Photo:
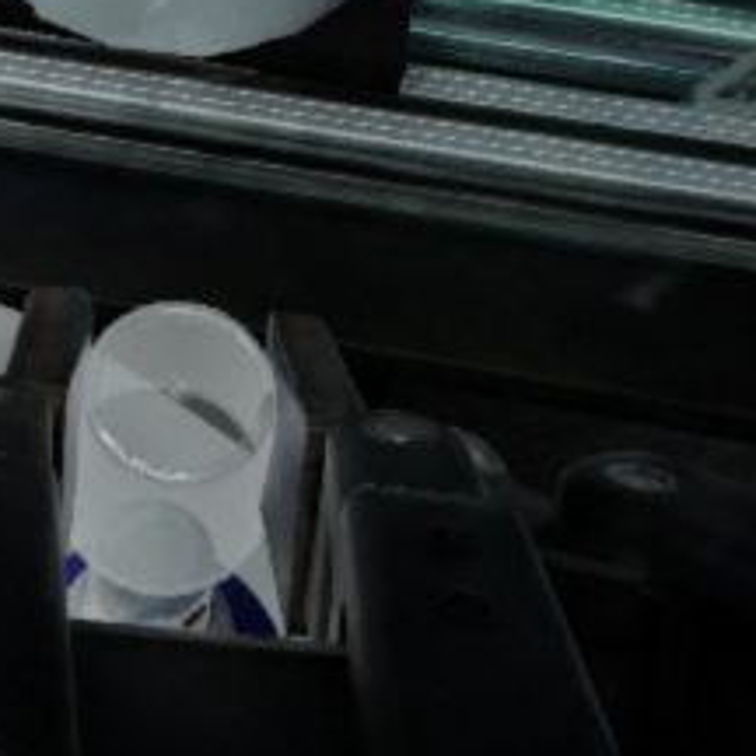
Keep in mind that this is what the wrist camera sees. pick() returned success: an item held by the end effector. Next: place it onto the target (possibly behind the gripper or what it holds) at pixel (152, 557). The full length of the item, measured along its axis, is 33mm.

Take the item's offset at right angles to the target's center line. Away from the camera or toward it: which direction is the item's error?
Away from the camera.
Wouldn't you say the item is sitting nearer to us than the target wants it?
No
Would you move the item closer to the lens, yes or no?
Yes
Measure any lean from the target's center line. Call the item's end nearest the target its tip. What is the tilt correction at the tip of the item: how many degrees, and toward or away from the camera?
7° toward the camera
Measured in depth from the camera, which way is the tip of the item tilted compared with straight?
Away from the camera
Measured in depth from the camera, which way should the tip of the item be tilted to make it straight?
Toward the camera
